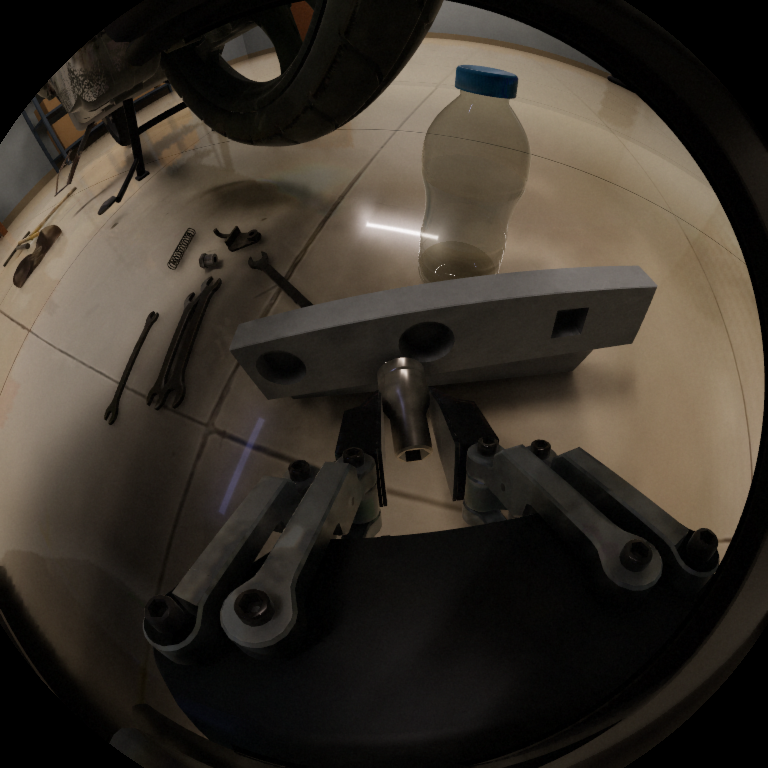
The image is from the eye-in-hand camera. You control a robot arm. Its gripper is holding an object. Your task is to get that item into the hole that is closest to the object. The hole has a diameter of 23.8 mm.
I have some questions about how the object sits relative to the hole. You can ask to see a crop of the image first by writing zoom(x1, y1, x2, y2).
zoom(260, 300, 460, 500)
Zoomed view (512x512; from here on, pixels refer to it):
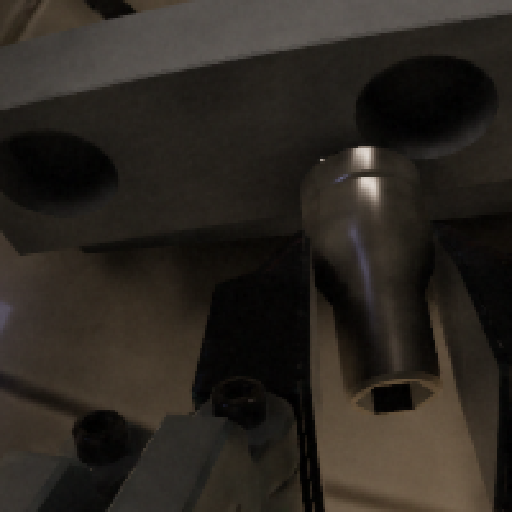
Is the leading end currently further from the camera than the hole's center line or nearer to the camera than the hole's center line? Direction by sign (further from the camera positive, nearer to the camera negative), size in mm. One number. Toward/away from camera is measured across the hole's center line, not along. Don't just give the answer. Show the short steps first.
Leading end at (358, 179), hole at (427, 110)
Gap along the axis ≈ 1.2 mm
Pushed straight in, it lands at (358, 174)
Its miss has a component of 53.4 px further from the camera
Scale that way ≈ 3.98 px/mm
Offset = 53.4 / 3.98 = 13.4 mm
=> 13.4
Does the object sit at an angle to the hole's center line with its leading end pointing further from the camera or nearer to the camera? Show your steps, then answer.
If it were straight, the object would be seen about 49° from end-on
It's seen about 51° from end-on
Its tail end leans 51 - 49 = 2° further from the camera, so its leading end points nearer to the camera
=> Nearer
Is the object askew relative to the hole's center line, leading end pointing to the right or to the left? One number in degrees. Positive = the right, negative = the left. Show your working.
Leading end at (358, 179)
30 mm back along its center line: (383, 328)
If it were straight, that would be at (372, 327)
The difference has a component of 10.4 px to the right
At about 6.47 px/mm, that's 10.4 / 6.47 = 1.6 mm
Its tail end leans asin(1.6 / 30) = 3° that way, so its leading end points to the left
=> -3
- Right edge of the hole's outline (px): (498, 101)
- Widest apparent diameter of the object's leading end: 114 px
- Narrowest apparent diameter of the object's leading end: 72 px
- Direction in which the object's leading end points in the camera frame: [-0.10, -0.79, 0.60]
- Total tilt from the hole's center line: 3 degrees
